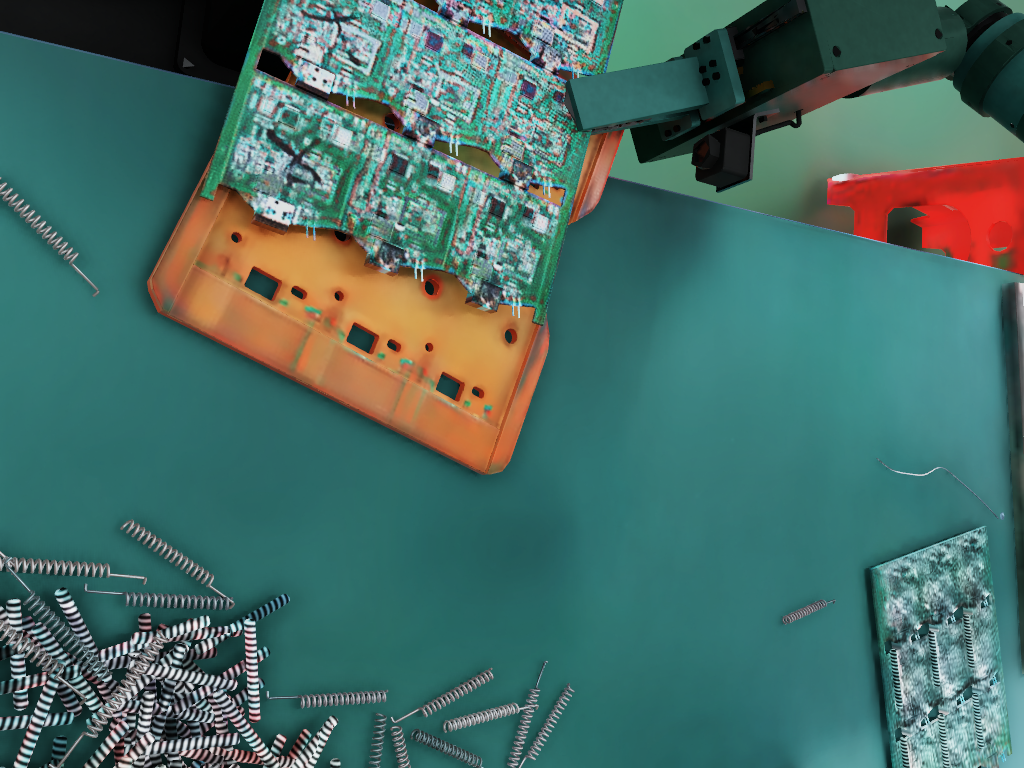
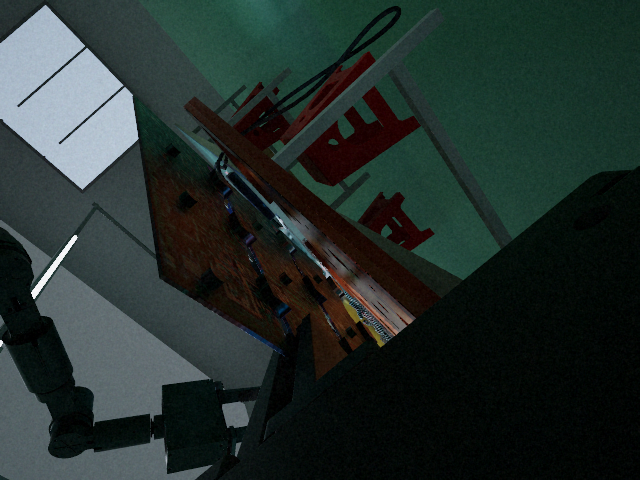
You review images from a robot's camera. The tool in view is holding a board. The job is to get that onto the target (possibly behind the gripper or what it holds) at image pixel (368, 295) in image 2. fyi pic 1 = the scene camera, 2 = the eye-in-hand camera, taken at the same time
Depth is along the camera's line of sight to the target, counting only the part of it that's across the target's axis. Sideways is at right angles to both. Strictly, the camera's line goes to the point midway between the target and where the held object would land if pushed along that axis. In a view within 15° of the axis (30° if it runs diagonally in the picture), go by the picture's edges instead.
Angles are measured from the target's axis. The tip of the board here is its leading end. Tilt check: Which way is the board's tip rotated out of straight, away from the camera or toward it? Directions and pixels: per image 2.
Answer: The tip is rotated 8° toward the camera.

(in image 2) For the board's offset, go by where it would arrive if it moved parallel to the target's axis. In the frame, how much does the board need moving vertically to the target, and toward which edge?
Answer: 29 mm, toward the bottom edge

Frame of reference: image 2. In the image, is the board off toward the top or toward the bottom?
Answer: Top

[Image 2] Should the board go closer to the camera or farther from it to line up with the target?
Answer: Farther

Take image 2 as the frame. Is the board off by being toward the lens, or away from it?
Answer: Toward the lens, 11 mm.

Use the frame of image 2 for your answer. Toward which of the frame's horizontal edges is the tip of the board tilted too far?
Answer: Toward the bottom edge

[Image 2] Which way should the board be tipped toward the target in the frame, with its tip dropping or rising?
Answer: rising

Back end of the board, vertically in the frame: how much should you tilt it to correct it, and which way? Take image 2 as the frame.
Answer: 3°, down
